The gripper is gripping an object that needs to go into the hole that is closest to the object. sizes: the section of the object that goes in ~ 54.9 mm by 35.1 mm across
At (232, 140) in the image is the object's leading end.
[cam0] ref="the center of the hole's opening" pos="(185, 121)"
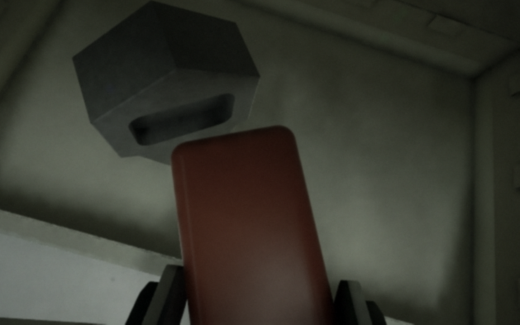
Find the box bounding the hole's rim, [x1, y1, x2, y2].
[124, 90, 236, 148]
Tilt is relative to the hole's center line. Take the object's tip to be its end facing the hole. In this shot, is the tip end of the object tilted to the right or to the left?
It's tilted to the right.
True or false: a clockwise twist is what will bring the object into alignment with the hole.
True
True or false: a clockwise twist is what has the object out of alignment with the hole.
False
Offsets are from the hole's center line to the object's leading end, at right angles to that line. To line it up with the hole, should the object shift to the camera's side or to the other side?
the other side
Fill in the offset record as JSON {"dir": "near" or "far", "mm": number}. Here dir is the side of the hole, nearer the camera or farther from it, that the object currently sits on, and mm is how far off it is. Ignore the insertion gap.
{"dir": "near", "mm": 18.2}
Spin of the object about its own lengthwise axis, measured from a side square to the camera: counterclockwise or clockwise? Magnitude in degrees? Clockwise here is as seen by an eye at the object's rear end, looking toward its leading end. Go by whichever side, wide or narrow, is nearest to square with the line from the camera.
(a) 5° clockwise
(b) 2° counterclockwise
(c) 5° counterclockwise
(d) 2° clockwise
b
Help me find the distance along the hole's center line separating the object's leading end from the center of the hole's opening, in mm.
26.2
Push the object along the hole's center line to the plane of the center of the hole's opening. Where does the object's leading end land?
(213, 93)
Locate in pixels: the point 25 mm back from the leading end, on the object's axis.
(242, 192)
